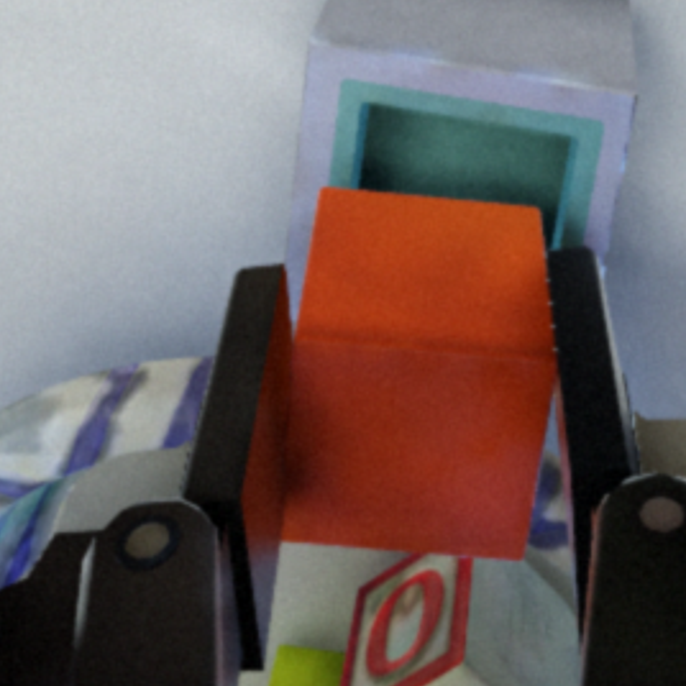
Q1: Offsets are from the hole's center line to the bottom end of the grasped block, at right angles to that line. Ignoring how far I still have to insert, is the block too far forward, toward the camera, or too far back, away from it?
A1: It's too far back.
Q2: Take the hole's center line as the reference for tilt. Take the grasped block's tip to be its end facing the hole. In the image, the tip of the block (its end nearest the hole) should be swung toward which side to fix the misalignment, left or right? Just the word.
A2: right
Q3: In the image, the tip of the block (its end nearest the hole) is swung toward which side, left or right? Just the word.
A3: left
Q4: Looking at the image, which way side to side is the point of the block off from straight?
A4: Left
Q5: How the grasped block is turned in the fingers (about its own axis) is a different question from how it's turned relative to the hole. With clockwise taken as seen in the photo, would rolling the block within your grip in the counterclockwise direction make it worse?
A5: No
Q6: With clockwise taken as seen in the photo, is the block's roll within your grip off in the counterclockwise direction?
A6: No
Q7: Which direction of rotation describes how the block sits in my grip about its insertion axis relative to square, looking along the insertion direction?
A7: Clockwise
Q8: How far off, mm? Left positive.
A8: 3.4 mm
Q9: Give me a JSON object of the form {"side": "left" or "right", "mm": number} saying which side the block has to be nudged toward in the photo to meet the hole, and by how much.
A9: {"side": "right", "mm": 3.4}
